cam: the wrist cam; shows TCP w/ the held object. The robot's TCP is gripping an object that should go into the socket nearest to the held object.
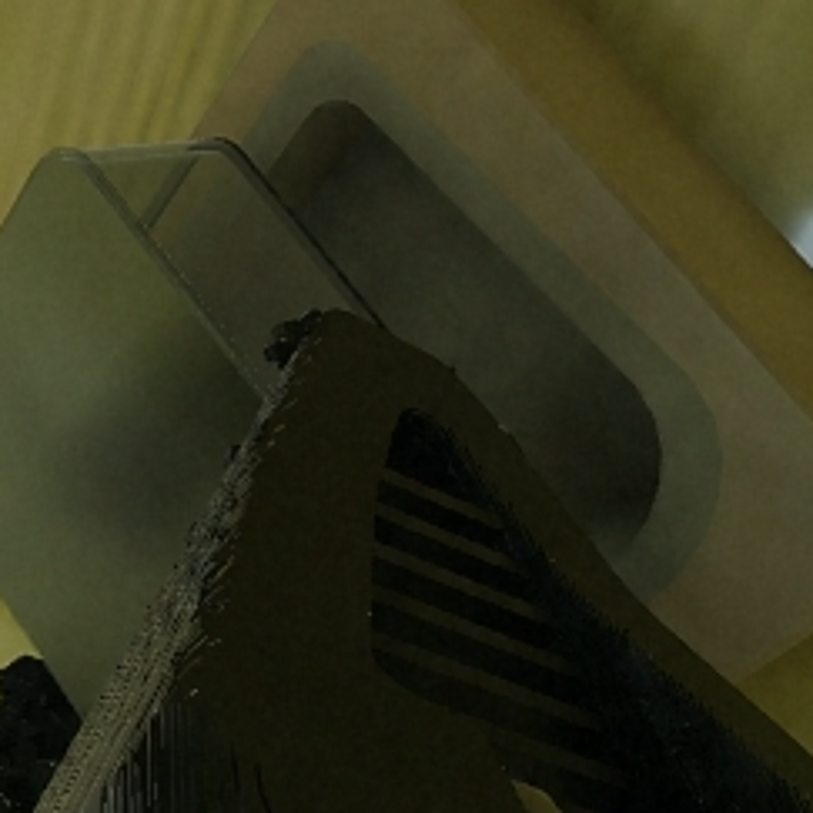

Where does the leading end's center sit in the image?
(258, 457)
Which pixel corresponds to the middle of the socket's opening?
(371, 421)
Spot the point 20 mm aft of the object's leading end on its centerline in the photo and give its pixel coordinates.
(139, 501)
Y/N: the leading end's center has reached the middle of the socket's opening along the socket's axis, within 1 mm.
No
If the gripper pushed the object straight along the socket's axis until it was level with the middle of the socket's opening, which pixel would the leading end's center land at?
(322, 435)
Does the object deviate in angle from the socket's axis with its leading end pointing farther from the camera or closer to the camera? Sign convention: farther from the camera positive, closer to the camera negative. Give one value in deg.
1
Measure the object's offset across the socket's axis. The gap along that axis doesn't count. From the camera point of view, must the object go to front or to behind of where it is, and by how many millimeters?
To front, 8 mm
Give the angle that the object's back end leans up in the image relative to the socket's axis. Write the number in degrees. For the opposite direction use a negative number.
-1
